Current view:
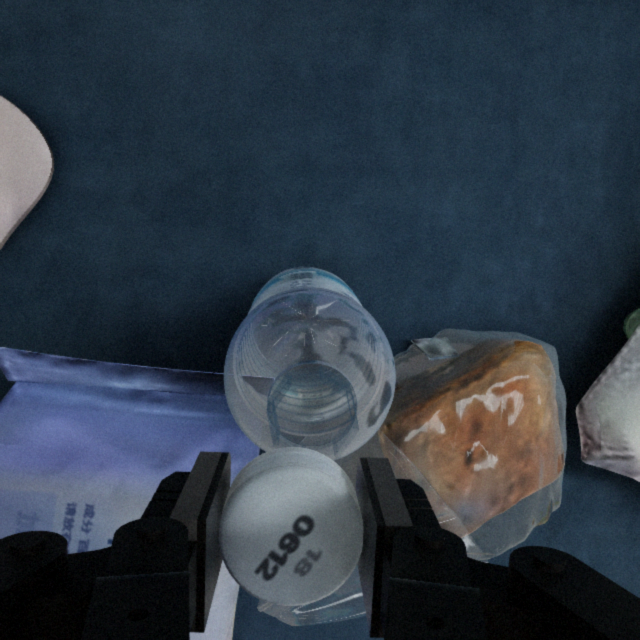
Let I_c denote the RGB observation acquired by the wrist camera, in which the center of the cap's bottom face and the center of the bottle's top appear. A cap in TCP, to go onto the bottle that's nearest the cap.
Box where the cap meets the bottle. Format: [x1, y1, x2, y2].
[130, 240, 470, 580]
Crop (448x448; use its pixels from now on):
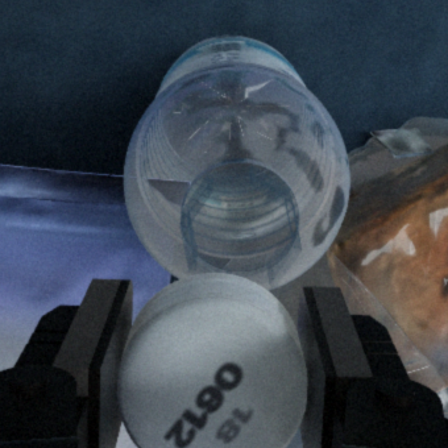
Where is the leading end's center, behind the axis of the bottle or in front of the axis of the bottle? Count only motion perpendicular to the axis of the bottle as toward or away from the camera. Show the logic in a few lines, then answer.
Leading end at [213, 355], bottle at [241, 238]
Gap along the axis ≈ 25.7 mm
Pushed straight on, it lands at [214, 298]
Its miss has a component of 58.2 px away from the viewer
Scale that way ≈ 4.67 px/mm
Offset = 58.2 / 4.67 = 12.5 mm
Final answer: behind
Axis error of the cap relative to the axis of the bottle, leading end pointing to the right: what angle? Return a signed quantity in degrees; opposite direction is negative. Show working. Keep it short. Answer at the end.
Leading end at [213, 355]
10 mm back along its center line: [212, 377]
If it were straight, that would be at [213, 383]
The difference has a component of 0.0 px to the left
At about 6.1 px/mm, that's 0.0 / 6.1 = 0.0 mm
Its tail end leans asin(0.0 / 10) = 0° that way
Final answer: 0
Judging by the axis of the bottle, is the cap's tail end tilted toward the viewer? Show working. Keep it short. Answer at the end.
Leading end at [213, 355]
10 mm back along its center line: [212, 377]
If it were straight, that would be at [213, 383]
The difference has a component of 5.0 px toward the viewer
At about 5.67 px/mm, that's 5.0 / 5.67 = 0.9 mm
Its tail end leans asin(0.9 / 10) = 5° that way, so its leading end points away from the viewer
Final answer: yes
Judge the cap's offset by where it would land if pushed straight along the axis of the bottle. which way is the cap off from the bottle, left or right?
left
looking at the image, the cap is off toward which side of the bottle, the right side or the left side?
the left side
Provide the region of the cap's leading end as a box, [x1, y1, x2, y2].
[126, 270, 299, 438]
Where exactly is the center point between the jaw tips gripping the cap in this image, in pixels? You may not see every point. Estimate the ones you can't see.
[214, 350]
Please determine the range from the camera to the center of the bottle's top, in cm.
17.7 cm
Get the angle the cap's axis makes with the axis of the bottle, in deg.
5 degrees
